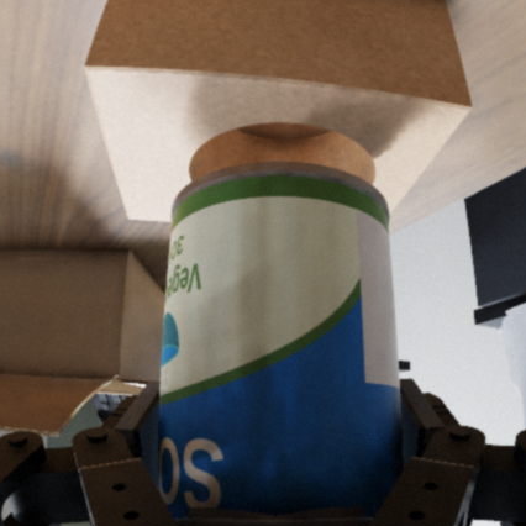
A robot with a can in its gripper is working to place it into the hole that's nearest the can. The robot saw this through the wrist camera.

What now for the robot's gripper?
Move the can 18.2 mm away from the camera. Then push it straight in.
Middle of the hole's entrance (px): (282, 177)
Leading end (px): (280, 219)
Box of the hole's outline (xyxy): [188, 122, 375, 217]
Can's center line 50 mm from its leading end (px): (279, 384)
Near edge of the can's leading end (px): (281, 160)
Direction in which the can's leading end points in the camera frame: [-0.01, -0.93, 0.37]
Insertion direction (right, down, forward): [0.00, -0.93, 0.36]
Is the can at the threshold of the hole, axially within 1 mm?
No
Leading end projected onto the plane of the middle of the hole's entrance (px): (281, 150)
